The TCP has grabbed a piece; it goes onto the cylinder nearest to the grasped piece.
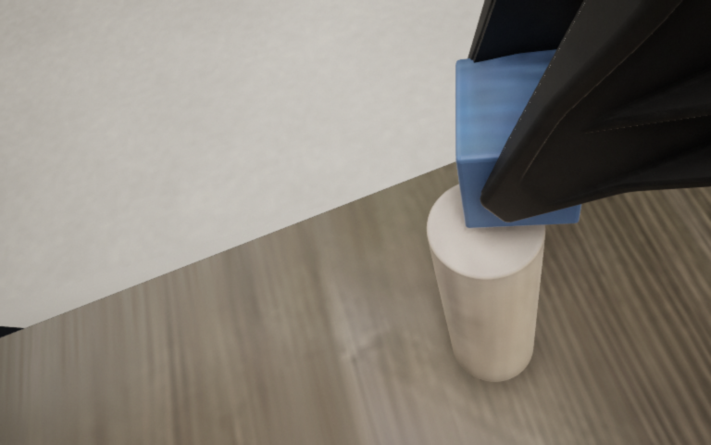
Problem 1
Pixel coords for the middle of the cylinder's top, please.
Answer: (484, 225)

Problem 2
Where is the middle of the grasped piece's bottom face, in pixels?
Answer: (517, 176)

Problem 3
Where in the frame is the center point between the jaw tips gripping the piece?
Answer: (481, 158)

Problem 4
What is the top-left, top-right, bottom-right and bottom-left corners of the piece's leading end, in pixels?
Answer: (463, 135), (568, 127), (579, 224), (465, 229)

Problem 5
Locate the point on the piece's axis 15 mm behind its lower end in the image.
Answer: (517, 141)

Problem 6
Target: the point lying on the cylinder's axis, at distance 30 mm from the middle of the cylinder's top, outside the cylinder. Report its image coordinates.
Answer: (479, 155)

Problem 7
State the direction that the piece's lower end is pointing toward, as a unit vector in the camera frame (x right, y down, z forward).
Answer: [0.22, 0.50, 0.83]

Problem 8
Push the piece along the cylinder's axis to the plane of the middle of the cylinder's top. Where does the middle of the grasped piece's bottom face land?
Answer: (517, 182)

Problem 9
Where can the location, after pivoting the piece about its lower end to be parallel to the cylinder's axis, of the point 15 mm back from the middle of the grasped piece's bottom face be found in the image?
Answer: (518, 141)

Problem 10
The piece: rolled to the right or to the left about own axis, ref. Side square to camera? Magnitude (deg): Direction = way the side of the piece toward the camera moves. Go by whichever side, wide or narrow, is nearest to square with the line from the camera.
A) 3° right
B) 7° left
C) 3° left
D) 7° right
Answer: A

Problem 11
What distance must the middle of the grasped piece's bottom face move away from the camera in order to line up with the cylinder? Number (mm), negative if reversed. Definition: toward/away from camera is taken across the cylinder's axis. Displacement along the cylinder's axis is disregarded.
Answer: -12.6

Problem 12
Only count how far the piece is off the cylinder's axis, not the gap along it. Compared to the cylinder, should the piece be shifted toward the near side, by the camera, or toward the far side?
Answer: Toward the near side, 12.6 mm.

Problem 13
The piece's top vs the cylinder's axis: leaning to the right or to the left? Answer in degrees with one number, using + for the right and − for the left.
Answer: -1
